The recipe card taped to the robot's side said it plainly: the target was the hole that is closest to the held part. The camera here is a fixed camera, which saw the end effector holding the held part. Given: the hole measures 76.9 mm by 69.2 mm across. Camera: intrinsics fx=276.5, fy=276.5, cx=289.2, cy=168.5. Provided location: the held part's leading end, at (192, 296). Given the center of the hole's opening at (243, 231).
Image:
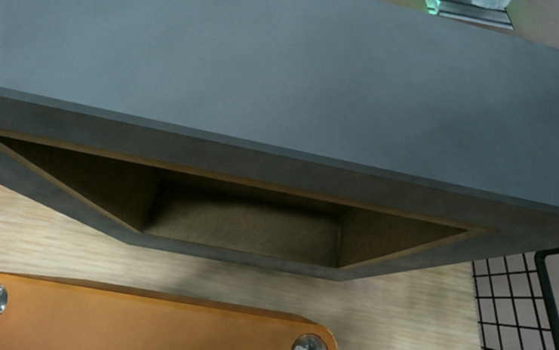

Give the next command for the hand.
Shift the held part 9 mm to the right and 20 mm nearer to the camera. Then slide it straight in.
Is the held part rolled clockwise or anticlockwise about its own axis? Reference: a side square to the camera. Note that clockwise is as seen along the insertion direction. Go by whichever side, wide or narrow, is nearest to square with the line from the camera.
Anticlockwise
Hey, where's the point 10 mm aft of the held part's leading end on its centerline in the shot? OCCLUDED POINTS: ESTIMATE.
(182, 335)
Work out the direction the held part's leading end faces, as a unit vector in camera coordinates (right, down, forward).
[0.15, -0.89, 0.44]
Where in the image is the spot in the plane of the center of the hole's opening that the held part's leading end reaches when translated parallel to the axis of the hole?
(209, 237)
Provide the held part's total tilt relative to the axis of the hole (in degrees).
0.1°
